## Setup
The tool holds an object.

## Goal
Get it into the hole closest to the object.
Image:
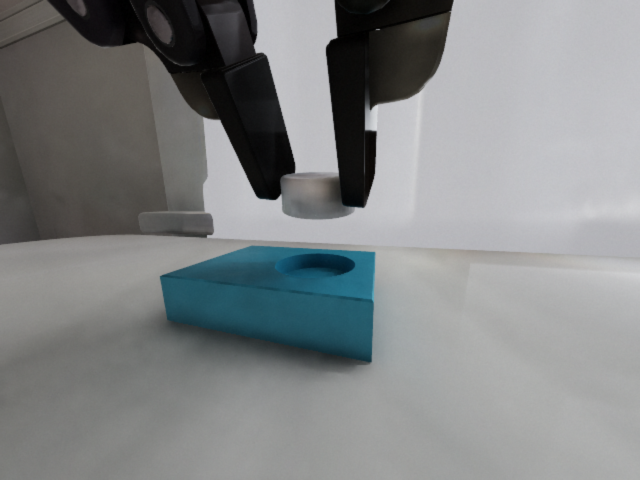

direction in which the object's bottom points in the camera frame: [0.01, 0.91, 0.41]
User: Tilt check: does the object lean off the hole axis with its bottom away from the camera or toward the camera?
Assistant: away
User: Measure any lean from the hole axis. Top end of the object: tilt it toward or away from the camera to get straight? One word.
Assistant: away
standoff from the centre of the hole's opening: 22.8 mm
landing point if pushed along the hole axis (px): (319, 264)
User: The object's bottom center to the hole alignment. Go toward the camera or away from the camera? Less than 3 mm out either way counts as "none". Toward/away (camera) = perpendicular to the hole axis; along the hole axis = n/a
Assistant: none
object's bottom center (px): (318, 208)
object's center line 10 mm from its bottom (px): (318, 181)
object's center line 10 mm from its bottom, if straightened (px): (318, 181)
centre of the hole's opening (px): (315, 263)
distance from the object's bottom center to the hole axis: 2.4 mm
